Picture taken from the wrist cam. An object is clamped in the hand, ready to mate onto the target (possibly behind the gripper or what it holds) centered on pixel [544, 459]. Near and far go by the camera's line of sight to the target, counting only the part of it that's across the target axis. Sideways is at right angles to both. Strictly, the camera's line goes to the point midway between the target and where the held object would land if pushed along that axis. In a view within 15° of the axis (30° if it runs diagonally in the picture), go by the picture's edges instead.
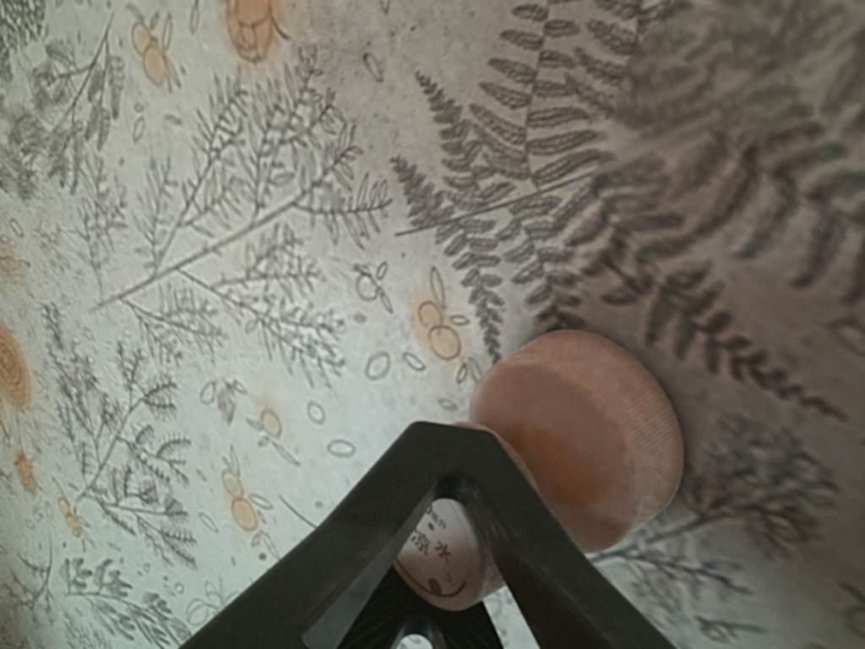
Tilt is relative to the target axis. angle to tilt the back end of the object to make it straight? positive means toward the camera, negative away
+2°
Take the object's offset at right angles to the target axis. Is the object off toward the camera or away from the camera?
away from the camera
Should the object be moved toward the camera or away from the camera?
toward the camera
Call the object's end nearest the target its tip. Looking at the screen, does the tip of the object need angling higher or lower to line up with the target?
Higher
